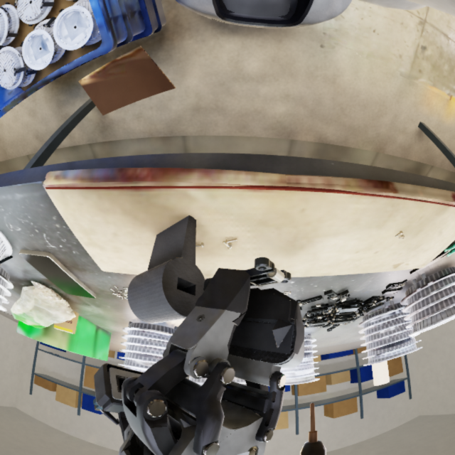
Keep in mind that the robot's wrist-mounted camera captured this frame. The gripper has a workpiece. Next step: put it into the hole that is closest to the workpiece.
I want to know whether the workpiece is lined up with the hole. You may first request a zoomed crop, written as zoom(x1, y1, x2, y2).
zoom(150, 210, 290, 350)
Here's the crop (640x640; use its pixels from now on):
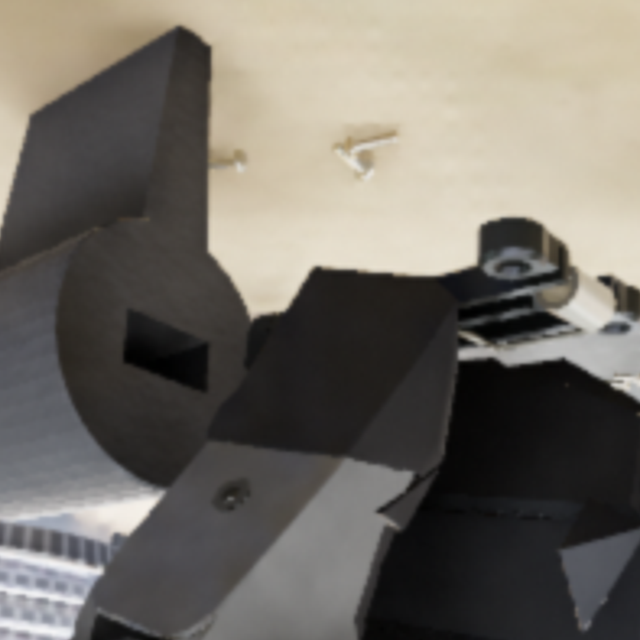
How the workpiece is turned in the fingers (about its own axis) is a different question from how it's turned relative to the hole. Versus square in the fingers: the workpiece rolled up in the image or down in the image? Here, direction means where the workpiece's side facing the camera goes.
Down
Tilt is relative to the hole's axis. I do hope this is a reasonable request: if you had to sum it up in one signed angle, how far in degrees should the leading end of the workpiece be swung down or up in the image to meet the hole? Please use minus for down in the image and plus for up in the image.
-5°
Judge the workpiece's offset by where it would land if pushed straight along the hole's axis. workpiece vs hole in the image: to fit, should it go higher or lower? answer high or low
high
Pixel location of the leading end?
[282, 357]
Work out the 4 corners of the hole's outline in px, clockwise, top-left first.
[128, 307], [209, 342], [206, 393], [122, 361]
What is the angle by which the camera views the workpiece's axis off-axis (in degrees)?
47
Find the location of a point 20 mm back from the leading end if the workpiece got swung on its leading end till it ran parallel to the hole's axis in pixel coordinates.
[399, 321]
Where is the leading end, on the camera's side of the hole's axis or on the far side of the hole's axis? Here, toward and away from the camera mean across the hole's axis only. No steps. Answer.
Far side
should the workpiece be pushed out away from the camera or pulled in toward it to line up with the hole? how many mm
pulled in toward the camera, 2 mm
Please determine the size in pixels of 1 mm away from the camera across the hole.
4.8
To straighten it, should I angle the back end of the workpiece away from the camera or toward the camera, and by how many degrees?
Away from the camera, 4 degrees
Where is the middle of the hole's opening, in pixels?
[167, 351]
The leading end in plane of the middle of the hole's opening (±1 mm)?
No
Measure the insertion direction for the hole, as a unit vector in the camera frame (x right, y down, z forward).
[-0.78, 0.38, 0.50]
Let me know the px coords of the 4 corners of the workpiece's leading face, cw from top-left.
[247, 318], [320, 348], [316, 394], [242, 367]
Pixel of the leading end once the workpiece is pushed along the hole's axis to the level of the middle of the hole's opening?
[189, 384]
